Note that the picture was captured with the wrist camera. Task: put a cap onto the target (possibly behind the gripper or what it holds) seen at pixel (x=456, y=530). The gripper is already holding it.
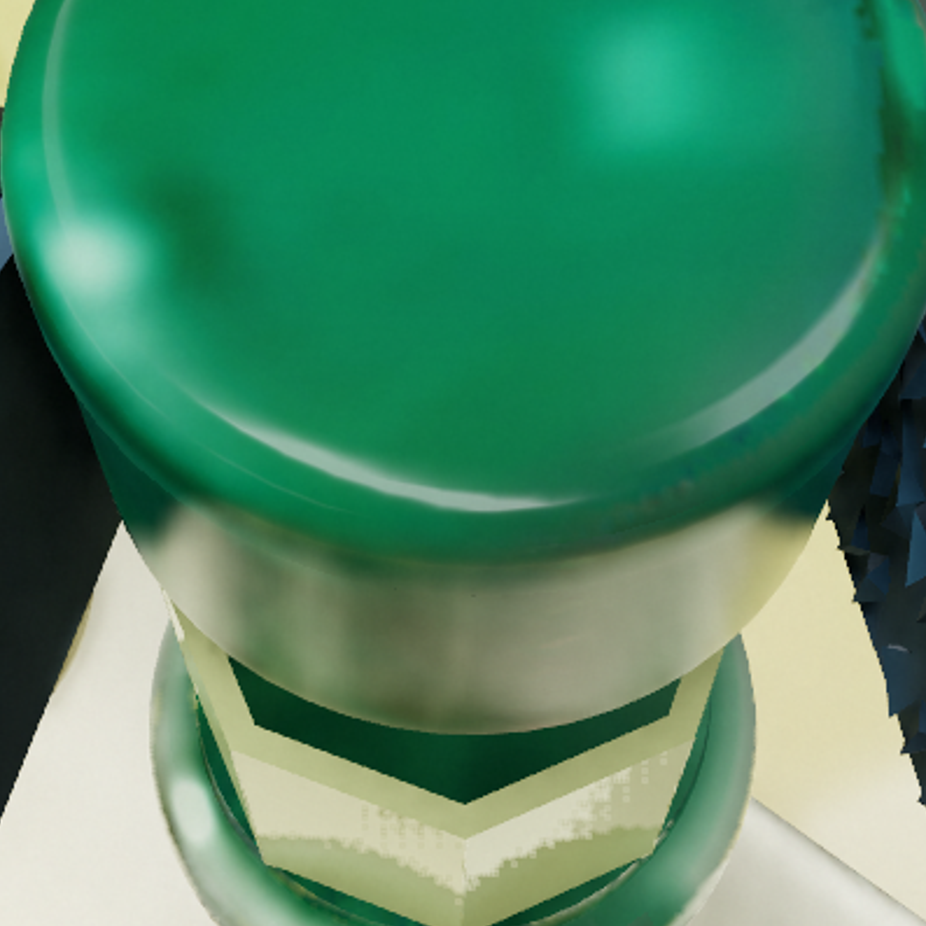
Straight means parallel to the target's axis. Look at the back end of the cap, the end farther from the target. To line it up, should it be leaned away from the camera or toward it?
Away
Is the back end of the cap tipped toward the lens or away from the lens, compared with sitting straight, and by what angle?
Toward the lens, 2°
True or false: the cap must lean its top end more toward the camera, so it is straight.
False
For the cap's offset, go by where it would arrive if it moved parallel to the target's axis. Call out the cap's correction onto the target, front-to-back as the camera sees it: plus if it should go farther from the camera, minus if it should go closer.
-6 mm
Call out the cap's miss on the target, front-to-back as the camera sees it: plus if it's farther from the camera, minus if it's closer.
+6 mm
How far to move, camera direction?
6 mm toward the camera.
